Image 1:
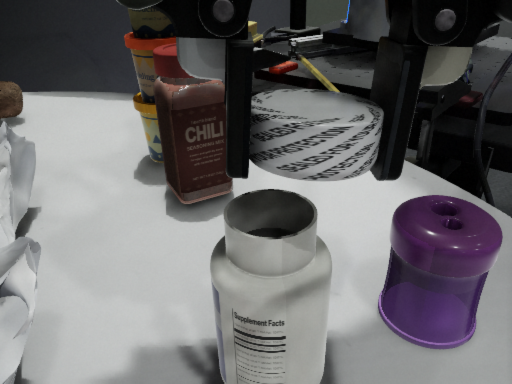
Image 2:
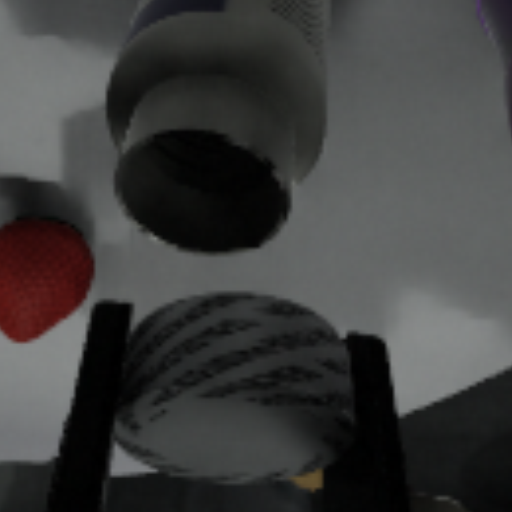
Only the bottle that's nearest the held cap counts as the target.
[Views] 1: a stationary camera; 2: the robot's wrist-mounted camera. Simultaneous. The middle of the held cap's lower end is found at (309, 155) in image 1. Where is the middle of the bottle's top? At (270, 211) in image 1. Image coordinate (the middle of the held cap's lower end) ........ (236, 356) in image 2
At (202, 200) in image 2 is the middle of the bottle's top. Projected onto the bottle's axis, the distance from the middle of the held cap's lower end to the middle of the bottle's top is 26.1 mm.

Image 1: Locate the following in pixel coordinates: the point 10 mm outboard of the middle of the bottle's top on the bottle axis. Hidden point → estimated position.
(270, 187)
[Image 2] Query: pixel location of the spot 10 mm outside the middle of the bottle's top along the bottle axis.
(194, 240)
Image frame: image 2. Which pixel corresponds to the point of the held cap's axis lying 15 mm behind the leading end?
(234, 434)
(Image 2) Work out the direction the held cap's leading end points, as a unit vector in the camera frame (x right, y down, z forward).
[0.01, -0.78, 0.62]
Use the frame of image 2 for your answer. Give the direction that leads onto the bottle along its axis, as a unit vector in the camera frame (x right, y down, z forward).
[0.08, -0.80, 0.59]
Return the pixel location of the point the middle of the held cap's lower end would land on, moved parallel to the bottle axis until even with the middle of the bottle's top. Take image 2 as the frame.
(249, 245)
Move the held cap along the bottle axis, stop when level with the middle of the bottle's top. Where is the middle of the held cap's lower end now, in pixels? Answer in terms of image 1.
(306, 226)
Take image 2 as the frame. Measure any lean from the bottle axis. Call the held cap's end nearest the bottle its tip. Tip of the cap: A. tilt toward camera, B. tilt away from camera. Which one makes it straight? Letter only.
A
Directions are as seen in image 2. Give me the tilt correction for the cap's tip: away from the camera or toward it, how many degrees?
Toward the camera, 2.7°
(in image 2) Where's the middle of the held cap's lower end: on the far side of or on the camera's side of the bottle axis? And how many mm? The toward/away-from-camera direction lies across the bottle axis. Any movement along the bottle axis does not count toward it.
Far side, 10.9 mm
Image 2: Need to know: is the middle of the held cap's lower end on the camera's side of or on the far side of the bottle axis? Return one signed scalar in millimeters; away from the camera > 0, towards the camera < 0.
10.9
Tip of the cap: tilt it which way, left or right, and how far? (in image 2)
3.8° to the right
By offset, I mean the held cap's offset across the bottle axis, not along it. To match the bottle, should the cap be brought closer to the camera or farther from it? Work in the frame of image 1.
Farther
